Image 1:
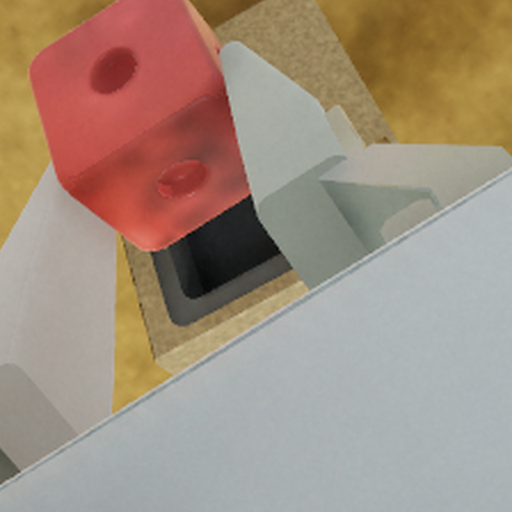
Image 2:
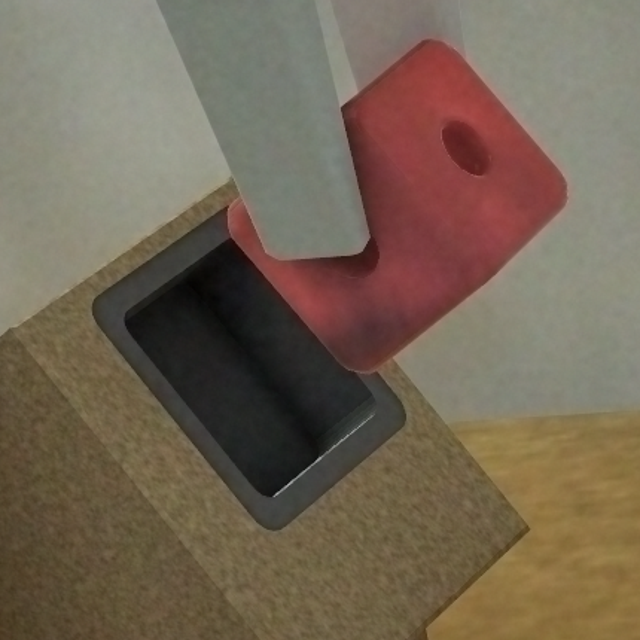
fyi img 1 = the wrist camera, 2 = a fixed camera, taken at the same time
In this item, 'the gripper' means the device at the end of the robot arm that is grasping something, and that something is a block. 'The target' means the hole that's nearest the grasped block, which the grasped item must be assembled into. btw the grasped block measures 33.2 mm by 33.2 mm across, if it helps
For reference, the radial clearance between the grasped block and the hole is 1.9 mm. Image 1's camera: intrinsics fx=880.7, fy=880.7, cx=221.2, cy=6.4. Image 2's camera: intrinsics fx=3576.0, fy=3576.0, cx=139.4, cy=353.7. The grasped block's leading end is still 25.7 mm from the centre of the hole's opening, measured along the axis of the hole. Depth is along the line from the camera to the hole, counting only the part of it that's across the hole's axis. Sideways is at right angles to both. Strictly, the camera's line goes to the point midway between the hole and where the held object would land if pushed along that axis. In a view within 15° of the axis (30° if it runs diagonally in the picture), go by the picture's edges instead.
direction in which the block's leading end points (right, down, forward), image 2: [-0.58, 0.50, 0.65]
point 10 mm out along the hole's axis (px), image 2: (290,332)
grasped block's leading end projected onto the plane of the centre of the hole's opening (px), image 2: (233,344)
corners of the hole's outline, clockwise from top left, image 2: (116,317), (240,230), (383,407), (266,504)
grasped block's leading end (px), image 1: (195,154)

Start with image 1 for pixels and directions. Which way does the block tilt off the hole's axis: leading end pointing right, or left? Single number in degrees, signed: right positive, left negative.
1
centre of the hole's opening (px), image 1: (234,194)

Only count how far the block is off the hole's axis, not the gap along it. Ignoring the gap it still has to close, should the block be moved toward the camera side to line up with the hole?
No

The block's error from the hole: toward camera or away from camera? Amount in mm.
Toward camera, 4.3 mm.
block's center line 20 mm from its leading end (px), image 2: (412,194)
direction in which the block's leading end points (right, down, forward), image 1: [0.42, 0.57, 0.70]
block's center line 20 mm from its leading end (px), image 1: (147,105)
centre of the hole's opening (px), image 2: (253,363)

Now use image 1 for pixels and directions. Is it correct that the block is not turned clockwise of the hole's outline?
Yes

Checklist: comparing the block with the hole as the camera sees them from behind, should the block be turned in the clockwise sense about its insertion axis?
Yes
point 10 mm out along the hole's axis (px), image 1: (216,175)
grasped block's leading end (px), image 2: (330,262)
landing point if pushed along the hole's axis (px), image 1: (243,207)
